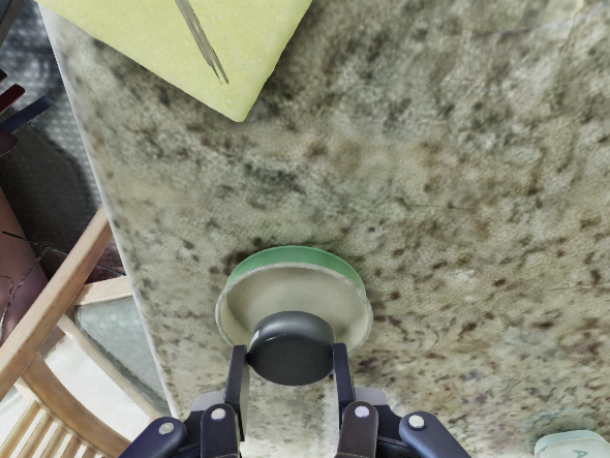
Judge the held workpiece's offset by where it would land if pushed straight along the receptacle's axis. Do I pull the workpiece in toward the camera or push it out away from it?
Pull it in toward the camera, 8 mm.
